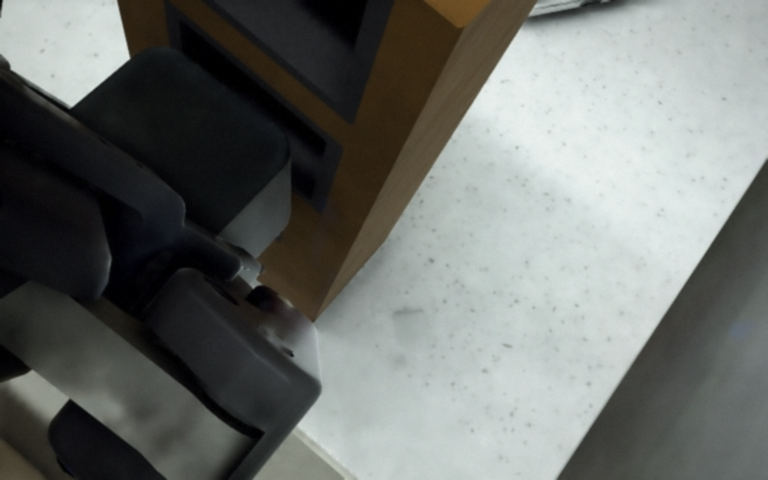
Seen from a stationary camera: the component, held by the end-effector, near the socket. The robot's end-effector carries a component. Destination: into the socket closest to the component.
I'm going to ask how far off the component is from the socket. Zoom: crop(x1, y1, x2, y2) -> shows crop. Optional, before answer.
crop(80, 0, 440, 360)
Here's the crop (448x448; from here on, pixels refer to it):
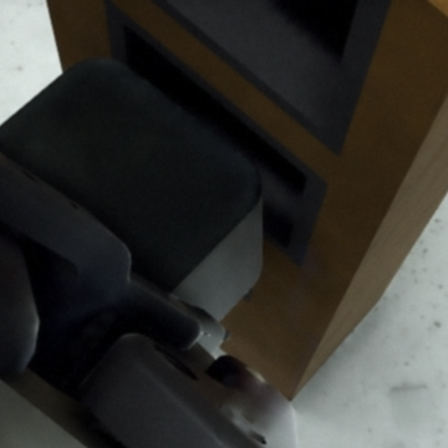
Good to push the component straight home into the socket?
No. Turn the component 5° clockwise, as seen from its rear end. Then push it straight in.
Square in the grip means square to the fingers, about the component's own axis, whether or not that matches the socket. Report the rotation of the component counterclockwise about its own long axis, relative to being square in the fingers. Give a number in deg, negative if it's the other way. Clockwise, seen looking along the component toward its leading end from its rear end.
1
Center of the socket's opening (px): (212, 145)
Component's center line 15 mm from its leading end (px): (147, 205)
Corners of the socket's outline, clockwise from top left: (123, 22), (308, 176), (287, 249), (133, 120)
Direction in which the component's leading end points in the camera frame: [0.62, -0.70, 0.36]
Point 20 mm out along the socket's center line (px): (148, 206)
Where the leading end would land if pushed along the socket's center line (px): (211, 144)
